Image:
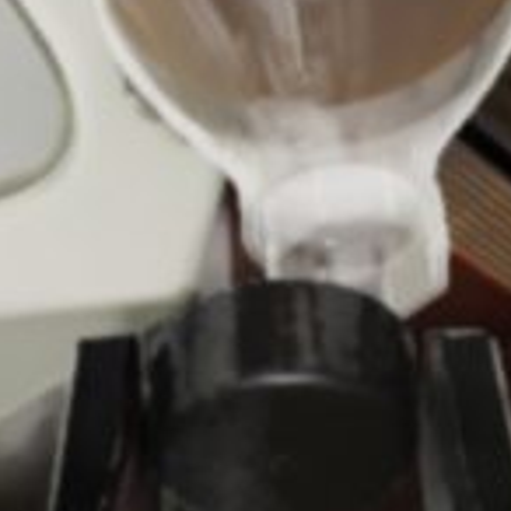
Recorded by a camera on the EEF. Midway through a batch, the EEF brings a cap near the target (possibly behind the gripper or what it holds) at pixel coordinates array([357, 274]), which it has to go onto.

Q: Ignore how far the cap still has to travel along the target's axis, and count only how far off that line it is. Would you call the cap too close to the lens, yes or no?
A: Yes
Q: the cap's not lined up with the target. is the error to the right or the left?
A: to the left
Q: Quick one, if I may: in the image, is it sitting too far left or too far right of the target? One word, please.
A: left
